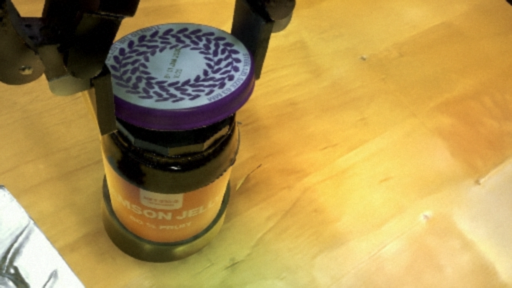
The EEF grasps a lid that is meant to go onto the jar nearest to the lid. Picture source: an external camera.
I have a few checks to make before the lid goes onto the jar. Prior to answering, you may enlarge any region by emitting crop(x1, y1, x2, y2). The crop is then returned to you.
crop(60, 0, 310, 250)
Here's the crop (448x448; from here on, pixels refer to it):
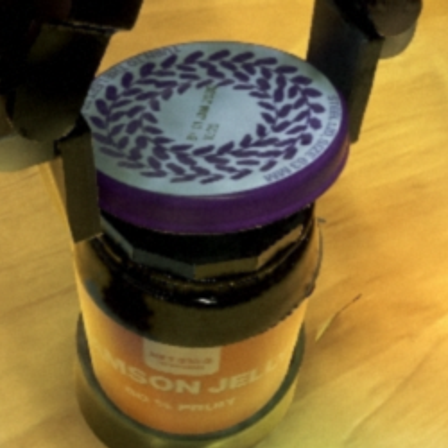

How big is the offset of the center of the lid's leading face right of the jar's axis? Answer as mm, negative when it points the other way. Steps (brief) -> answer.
Lower end at (212, 142), jar at (203, 166)
Gap along the axis ≈ 15.6 mm
Pushed straight on, it lands at (209, 180)
Its miss has a component of 7.2 px right
Scale that way ≈ 3.94 px/mm
Offset = 7.2 / 3.94 = 1.8 mm
Answer: +1.8

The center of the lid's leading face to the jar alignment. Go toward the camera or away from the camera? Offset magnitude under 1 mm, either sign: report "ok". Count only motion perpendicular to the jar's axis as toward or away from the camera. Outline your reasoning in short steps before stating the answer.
Lower end at (212, 142), jar at (203, 166)
Gap along the axis ≈ 15.6 mm
Pushed straight on, it lands at (209, 180)
Its miss has a component of 13.7 px toward the camera
Scale that way ≈ 3.1 px/mm
Offset = 13.7 / 3.1 = 4.4 mm
Answer: Away

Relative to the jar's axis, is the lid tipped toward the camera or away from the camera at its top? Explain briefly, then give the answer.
Lower end at (212, 142)
10 mm back along its center line: (208, 107)
If it were straight, that would be at (214, 114)
The difference has a component of 7.9 px away from the camera
At about 3.29 px/mm, that's 7.9 / 3.29 = 2.4 mm
Its top leans asin(2.4 / 10) = 14° that way, so its lower end points toward the camera
Answer: Away

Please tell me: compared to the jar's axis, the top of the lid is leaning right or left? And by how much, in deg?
Left, 8 degrees

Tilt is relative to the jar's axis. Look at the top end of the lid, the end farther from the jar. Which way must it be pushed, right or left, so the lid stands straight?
Right

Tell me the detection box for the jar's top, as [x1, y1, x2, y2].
[83, 82, 316, 265]

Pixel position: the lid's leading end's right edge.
(349, 138)

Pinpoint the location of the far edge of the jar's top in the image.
(209, 81)

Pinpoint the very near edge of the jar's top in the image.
(196, 265)

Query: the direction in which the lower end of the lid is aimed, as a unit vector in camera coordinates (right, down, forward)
[-0.03, 0.71, 0.70]

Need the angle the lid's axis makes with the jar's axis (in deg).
16 degrees
